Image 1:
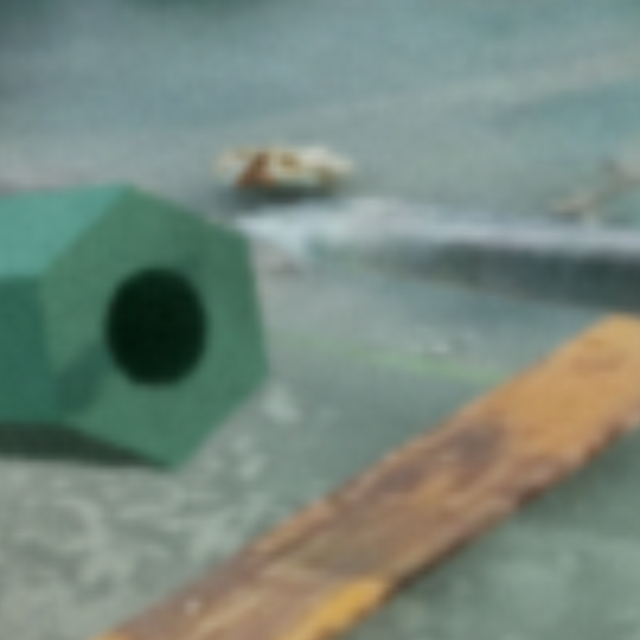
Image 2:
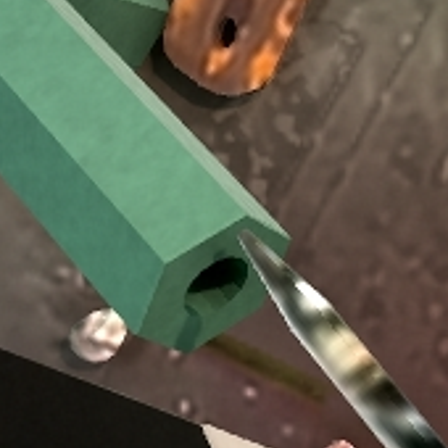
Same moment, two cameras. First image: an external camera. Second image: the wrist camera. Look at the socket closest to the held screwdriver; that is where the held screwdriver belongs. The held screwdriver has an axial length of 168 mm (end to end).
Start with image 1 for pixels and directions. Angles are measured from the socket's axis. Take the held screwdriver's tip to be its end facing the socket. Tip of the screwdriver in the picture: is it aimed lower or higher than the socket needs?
higher
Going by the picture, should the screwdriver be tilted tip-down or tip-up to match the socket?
tip-down
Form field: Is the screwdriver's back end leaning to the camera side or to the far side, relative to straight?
The back end leans 3.8° to the camera side.
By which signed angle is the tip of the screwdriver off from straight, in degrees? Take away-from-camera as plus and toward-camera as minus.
+3.8°
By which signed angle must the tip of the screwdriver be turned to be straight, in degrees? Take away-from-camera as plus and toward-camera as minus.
-3.8°
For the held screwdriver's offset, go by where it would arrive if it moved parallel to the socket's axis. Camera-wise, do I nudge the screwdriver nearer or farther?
nearer
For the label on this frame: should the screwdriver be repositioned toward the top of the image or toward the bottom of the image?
Bottom
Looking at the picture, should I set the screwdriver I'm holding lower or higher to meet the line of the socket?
lower
